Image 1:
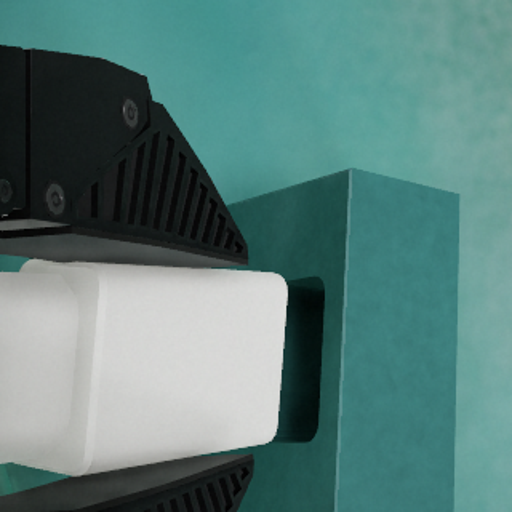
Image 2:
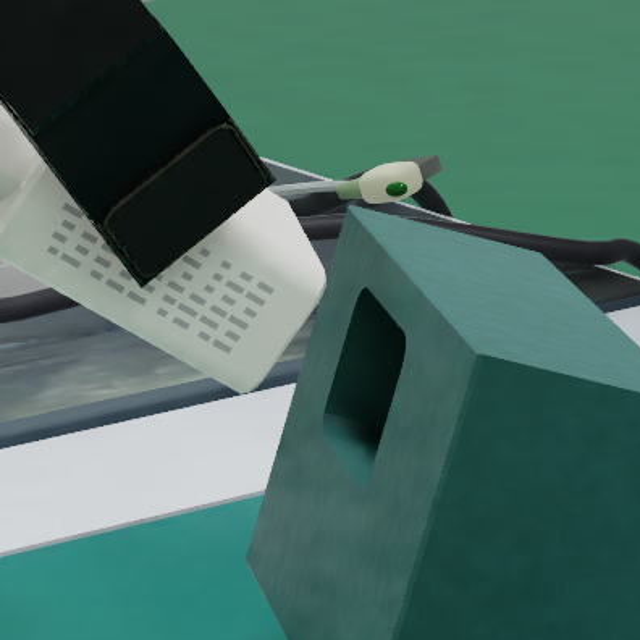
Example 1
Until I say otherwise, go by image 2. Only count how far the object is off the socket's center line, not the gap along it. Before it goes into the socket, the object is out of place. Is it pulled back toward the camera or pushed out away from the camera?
Pulled back

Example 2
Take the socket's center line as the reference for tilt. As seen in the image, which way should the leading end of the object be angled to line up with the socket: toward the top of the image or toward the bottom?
top

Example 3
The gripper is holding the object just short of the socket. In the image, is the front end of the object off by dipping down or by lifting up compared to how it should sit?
down

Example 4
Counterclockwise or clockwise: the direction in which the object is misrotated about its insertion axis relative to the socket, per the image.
clockwise

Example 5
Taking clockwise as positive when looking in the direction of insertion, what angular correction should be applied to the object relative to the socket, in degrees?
-8°

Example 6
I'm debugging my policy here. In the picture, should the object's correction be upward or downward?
Downward

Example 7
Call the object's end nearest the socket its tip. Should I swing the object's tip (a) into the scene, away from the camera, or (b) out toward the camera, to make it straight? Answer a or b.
b

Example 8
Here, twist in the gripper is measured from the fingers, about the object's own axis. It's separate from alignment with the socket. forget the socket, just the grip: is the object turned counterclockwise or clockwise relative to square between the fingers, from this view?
clockwise

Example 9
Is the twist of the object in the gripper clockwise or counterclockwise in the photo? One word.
clockwise
